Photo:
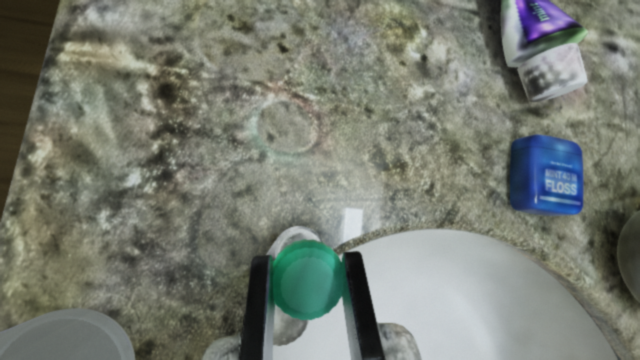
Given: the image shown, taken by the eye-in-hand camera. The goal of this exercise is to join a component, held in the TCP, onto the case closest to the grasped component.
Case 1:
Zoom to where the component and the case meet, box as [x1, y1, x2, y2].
[230, 190, 390, 350]
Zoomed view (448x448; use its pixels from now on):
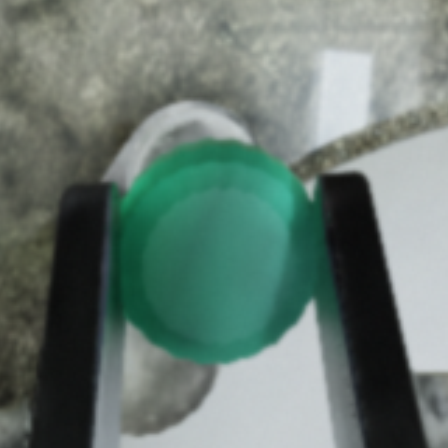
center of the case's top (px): (195, 179)
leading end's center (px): (215, 240)
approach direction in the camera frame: [-0.12, 0.13, 0.98]
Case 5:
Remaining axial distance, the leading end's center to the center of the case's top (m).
Unclear when looking along the axis: probably 0.020 to 0.036 m. A look from the side would help.
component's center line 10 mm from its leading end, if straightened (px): (221, 257)
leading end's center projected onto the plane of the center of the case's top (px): (204, 203)
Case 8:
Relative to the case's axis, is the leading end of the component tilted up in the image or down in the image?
up
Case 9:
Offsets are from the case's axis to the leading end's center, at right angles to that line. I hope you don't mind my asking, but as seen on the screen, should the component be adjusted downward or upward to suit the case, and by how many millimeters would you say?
Upward, 5 mm
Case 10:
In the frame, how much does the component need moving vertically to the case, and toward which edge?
5 mm, toward the top edge
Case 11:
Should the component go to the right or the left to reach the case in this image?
The left
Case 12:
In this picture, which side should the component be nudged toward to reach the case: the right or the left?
It should be nudged toward the left.
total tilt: 7°
